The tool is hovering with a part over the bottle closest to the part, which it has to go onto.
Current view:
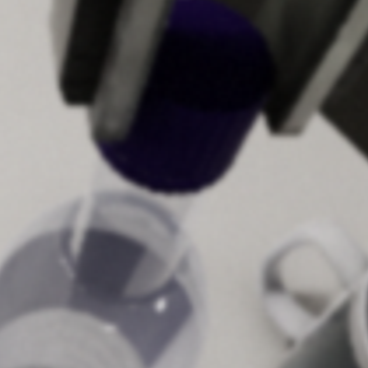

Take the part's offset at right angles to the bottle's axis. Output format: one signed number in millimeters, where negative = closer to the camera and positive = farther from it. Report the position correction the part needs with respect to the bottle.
-5.5

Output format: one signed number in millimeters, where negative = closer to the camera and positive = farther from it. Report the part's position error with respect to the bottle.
5.5

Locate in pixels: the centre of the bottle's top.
(126, 243)

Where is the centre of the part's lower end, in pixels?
(163, 135)

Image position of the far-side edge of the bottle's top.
(147, 193)

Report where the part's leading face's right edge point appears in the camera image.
(232, 164)

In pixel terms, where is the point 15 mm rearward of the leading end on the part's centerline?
(183, 85)

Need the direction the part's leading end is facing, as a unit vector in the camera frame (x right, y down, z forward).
[-0.23, 0.58, 0.79]

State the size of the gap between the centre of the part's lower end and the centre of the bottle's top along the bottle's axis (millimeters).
34.4

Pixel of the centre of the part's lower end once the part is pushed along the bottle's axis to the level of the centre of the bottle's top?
(127, 222)
